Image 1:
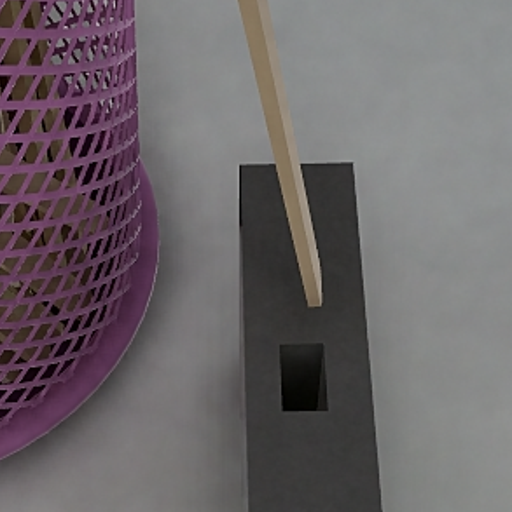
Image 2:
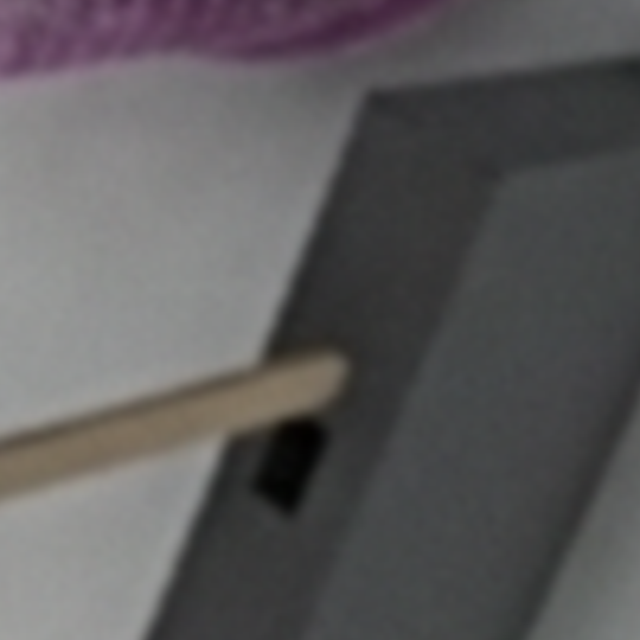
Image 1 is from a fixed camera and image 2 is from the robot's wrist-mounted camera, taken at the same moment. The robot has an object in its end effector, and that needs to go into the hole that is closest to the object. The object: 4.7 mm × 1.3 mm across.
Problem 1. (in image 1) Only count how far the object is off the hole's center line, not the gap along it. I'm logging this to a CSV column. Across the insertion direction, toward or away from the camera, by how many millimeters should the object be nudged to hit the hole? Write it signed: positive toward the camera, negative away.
10
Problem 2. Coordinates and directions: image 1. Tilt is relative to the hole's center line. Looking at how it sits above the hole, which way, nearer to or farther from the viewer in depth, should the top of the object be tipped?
Away from the viewer
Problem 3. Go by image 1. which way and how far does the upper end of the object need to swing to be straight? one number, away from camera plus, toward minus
+10°
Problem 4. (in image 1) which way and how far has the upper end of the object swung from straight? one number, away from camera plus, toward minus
-10°
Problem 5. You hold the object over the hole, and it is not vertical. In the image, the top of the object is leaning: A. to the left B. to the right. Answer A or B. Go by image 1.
A
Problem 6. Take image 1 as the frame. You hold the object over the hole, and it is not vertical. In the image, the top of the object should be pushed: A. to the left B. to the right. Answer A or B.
B
